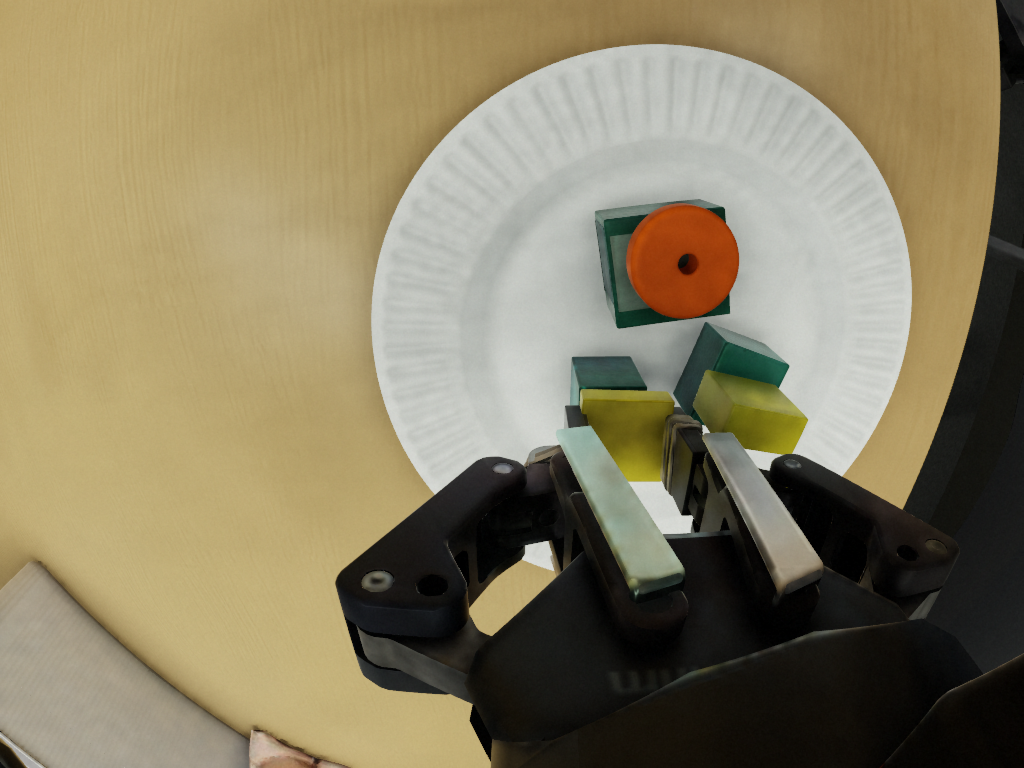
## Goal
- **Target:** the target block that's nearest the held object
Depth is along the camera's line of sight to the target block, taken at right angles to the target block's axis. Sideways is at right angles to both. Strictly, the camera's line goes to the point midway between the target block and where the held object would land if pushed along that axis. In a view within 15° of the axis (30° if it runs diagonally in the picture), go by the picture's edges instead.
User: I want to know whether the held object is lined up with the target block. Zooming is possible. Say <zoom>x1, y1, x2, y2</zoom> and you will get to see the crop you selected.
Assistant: <zoom>530, 310, 720, 500</zoom>
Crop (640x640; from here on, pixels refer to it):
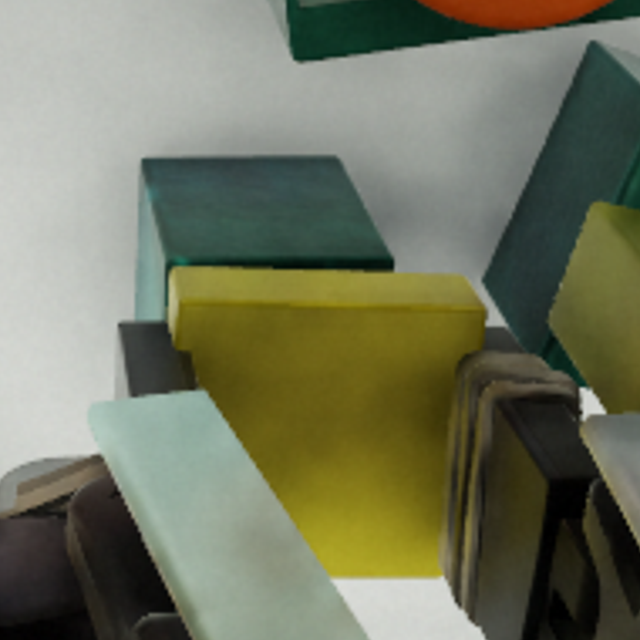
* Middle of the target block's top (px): [271, 408]
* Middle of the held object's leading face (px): [306, 406]
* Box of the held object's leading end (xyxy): [149, 263, 467, 535]
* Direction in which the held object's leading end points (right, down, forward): [0.04, -0.36, 0.93]
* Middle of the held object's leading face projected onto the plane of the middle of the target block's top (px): [301, 393]

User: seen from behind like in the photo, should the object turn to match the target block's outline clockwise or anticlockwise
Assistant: anticlockwise

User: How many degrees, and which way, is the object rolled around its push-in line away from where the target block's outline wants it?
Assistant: 2° clockwise.

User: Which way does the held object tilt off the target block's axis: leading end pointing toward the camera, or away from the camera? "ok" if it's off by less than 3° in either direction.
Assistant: Away

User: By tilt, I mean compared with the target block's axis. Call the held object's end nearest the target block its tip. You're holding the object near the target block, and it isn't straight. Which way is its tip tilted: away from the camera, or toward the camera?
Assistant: away

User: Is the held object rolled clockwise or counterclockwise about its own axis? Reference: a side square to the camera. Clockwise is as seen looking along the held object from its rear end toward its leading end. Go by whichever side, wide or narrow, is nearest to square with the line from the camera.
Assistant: Clockwise
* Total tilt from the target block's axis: 5°
